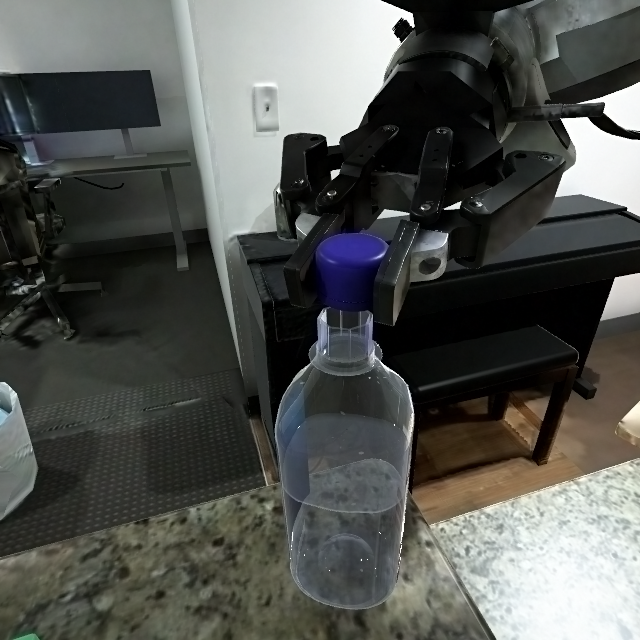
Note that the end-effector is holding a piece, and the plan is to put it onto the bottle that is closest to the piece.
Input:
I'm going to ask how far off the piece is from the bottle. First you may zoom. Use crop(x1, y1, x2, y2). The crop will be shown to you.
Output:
crop(270, 210, 410, 350)
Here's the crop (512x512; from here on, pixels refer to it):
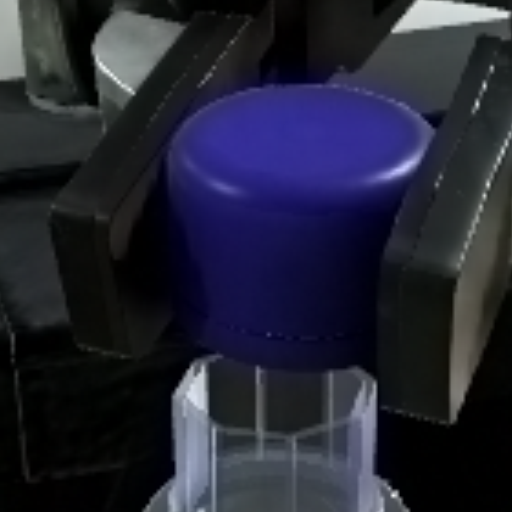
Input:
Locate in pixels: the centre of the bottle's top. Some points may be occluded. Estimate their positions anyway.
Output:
(275, 387)
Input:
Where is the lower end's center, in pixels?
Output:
(301, 300)
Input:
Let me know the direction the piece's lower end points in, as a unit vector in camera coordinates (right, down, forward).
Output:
[0.02, 0.82, 0.58]
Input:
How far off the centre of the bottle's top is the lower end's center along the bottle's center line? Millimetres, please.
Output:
13 mm
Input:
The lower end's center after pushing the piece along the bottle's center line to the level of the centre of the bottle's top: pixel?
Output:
(300, 399)
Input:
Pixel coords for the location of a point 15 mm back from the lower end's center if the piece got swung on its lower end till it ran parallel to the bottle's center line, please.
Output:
(303, 172)
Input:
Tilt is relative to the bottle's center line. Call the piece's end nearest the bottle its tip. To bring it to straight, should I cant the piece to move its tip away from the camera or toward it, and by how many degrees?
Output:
Tip toward the camera, 5.4°
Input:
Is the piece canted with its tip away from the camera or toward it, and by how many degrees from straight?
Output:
Tip away from the camera, 5.4°
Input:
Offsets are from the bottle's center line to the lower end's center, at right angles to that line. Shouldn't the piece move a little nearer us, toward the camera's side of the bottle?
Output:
No
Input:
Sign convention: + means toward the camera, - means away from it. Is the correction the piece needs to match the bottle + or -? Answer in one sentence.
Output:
The correction is -.
